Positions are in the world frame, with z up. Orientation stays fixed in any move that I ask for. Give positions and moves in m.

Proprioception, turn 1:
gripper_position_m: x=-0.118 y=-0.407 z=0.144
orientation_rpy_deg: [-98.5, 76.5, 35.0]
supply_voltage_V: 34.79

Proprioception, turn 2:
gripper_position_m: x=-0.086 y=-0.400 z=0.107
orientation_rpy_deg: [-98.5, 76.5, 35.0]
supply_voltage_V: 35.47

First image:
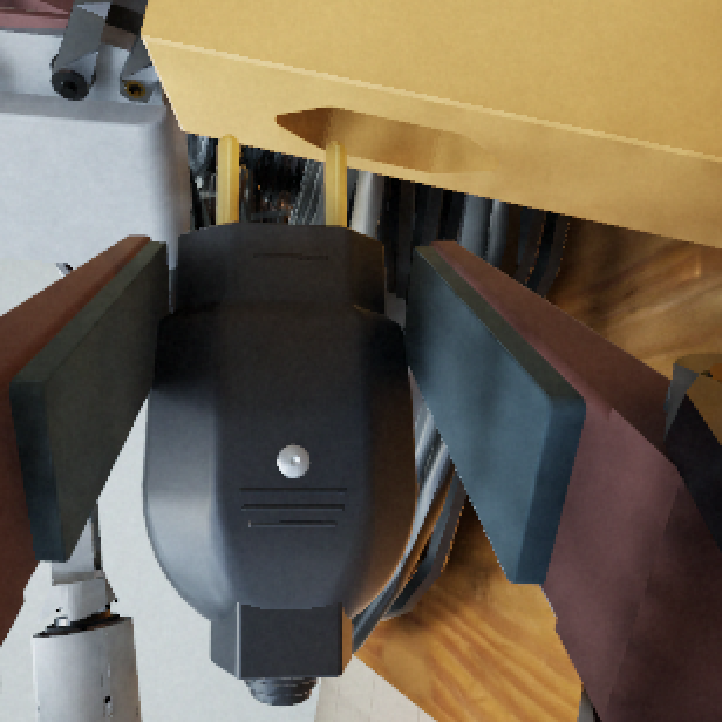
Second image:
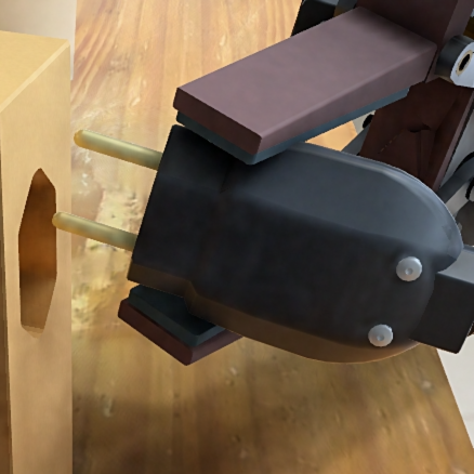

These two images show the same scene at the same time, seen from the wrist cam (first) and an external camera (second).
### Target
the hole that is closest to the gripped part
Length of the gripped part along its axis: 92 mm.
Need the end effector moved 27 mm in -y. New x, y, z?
x=-0.086 y=-0.427 z=0.107
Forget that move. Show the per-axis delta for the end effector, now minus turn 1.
x=0.032 y=0.007 z=-0.037
